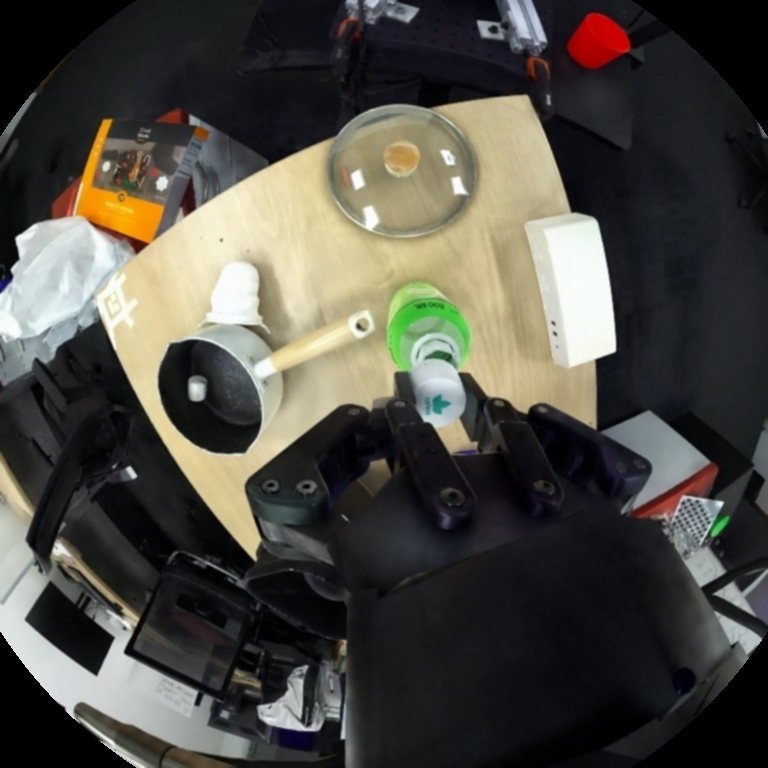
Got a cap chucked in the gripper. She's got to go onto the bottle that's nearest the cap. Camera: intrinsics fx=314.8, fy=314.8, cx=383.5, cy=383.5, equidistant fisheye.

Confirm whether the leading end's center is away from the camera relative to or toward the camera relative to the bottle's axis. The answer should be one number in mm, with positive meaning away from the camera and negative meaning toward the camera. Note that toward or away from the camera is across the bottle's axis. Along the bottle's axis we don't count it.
1
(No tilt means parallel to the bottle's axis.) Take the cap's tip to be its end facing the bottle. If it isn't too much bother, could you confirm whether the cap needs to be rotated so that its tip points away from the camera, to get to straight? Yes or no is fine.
Yes
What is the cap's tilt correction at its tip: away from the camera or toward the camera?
The tip needs 9° away from the camera.
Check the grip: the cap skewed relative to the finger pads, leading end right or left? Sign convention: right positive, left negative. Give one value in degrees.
1
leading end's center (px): [431, 383]
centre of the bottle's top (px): [439, 367]
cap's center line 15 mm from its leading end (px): [436, 398]
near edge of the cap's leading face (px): [424, 359]
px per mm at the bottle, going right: 1.7
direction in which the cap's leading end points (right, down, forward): [-0.01, -0.52, 0.85]
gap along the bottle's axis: 18 mm
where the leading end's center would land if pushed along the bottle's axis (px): [429, 371]
